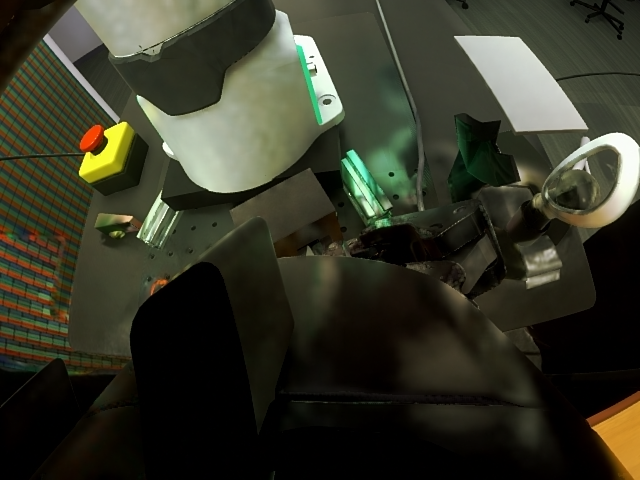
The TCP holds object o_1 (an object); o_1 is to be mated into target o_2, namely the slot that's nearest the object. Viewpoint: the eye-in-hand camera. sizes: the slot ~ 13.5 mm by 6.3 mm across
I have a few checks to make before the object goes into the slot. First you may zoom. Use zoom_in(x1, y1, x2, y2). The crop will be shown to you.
zoom_in(270, 180, 370, 280)
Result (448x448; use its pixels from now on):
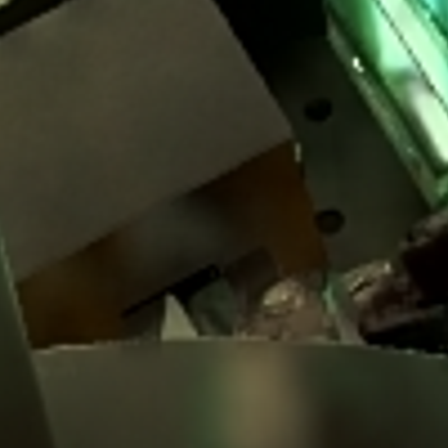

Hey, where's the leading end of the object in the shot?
x=208, y=286

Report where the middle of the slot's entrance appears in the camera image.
x=171, y=297

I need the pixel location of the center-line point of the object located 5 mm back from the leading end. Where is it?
x=225, y=318

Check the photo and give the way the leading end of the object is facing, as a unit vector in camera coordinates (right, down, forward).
[-0.46, -0.85, 0.24]

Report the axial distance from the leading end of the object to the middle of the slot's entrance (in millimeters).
2.5

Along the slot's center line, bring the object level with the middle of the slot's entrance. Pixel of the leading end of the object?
x=200, y=271

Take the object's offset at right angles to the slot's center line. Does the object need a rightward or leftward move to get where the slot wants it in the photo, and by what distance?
Leftward, 5.1 mm

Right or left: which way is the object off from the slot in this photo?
It's off to the right.

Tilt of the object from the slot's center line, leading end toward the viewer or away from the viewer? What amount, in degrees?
11.4° toward

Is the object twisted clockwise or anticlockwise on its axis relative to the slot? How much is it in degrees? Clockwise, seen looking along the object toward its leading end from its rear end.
1.3° anticlockwise

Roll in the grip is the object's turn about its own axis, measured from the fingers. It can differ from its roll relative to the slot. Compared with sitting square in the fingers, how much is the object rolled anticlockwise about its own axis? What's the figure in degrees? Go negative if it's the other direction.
-6.9

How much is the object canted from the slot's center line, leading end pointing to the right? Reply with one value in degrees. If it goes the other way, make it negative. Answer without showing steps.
-0.1
